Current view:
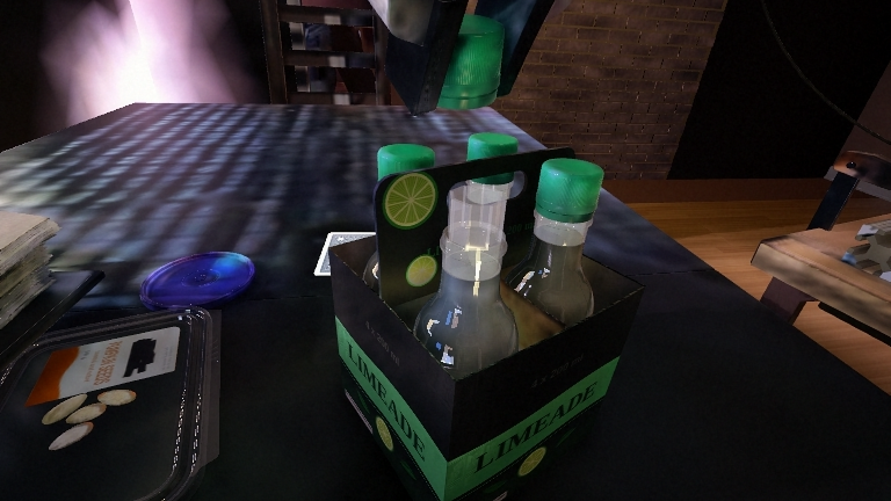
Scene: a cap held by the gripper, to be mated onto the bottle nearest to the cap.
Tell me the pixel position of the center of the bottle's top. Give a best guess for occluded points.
[477, 195]

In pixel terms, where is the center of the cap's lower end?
[457, 93]

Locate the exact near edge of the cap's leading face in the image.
[455, 110]

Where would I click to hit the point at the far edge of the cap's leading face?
[459, 79]

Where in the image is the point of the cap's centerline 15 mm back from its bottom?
[460, 44]

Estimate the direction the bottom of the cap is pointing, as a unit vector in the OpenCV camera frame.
[-0.04, 0.73, 0.68]

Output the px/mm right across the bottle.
2.8

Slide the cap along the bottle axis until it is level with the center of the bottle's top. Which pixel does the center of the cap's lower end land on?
[452, 190]

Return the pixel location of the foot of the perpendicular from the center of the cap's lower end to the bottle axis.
[486, 97]

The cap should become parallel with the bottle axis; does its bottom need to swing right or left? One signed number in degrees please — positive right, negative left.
1

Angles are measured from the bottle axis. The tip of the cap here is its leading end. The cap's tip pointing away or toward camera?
away

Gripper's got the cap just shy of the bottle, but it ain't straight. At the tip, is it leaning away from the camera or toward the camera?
Away

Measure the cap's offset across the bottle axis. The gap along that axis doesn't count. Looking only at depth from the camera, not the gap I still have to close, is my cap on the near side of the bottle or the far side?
It's on the far side.

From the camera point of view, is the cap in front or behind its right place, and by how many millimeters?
Behind, 3.5 mm
